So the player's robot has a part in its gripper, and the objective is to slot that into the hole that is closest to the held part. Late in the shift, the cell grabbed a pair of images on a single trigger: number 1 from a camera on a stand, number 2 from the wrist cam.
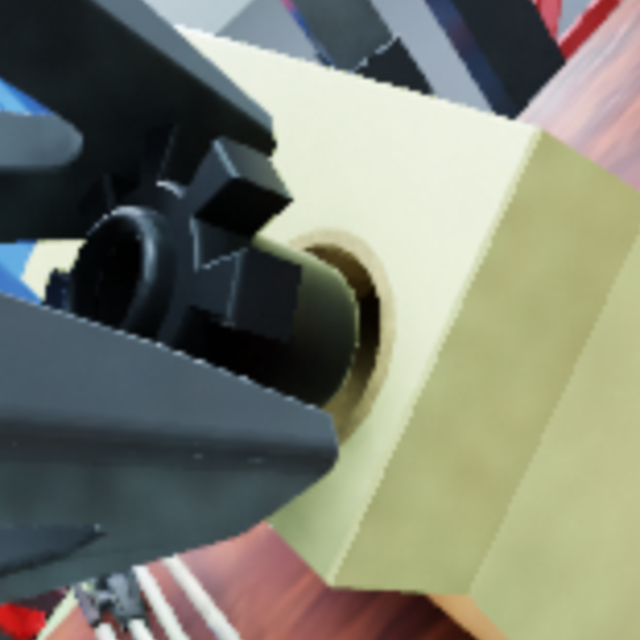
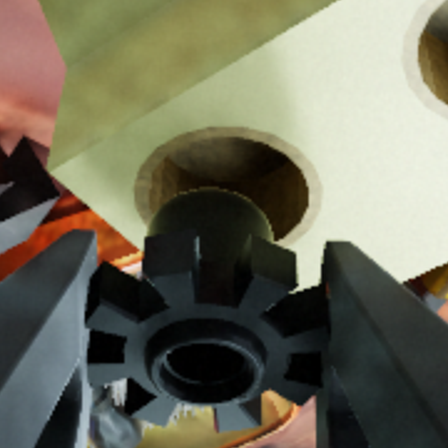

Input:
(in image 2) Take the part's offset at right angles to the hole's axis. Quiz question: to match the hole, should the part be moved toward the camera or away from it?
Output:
Toward it

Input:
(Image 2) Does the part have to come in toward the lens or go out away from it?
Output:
in

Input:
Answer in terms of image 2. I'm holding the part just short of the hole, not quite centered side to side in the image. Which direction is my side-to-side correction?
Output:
Rightward.

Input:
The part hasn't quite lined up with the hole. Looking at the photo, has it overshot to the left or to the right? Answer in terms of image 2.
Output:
It has overshot to the left.
